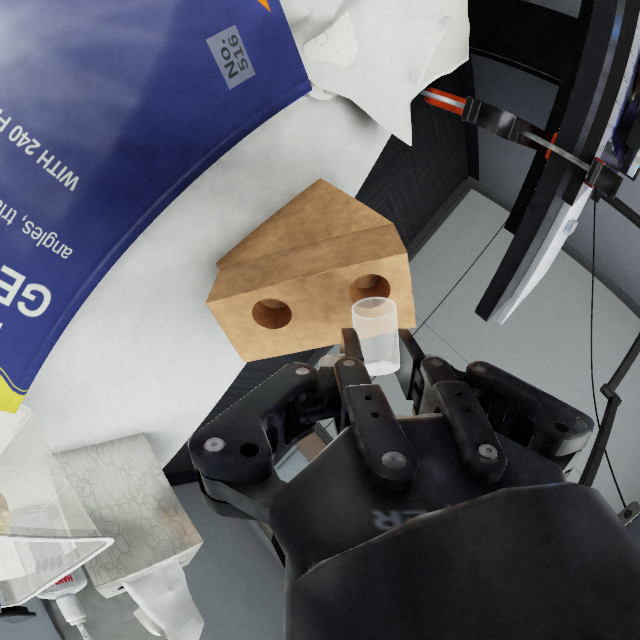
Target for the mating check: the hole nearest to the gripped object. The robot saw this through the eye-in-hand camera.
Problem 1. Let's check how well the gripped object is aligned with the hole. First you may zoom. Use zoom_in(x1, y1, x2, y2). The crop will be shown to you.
zoom_in(300, 240, 450, 390)
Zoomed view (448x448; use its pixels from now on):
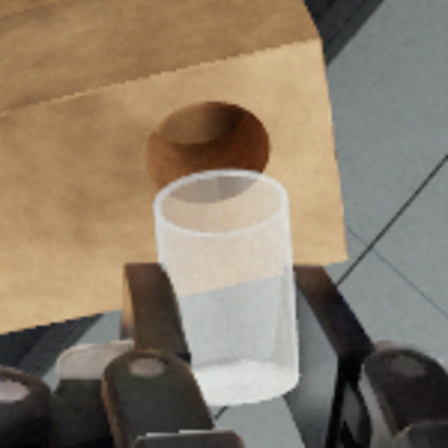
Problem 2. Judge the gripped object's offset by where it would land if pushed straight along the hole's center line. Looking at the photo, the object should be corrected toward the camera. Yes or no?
No
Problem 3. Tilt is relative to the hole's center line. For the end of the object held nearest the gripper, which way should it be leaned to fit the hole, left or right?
right
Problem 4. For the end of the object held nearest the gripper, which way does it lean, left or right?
left
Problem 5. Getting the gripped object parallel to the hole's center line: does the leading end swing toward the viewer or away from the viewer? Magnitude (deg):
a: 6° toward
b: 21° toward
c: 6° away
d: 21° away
d
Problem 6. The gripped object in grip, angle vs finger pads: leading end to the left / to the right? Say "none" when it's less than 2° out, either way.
none
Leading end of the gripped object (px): (220, 203)
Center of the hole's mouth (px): (208, 154)
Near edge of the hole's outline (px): (196, 103)
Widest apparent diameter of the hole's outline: 127 px
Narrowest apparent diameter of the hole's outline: 101 px
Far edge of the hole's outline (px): (218, 202)
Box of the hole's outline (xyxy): [144, 101, 270, 203]
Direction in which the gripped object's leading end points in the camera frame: [0.01, -0.89, 0.45]
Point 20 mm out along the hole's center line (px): (222, 221)
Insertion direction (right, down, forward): [-0.01, -0.66, 0.75]
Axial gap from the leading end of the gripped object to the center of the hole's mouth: 17 mm
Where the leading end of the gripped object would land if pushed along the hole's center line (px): (208, 145)
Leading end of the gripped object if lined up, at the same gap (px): (220, 212)
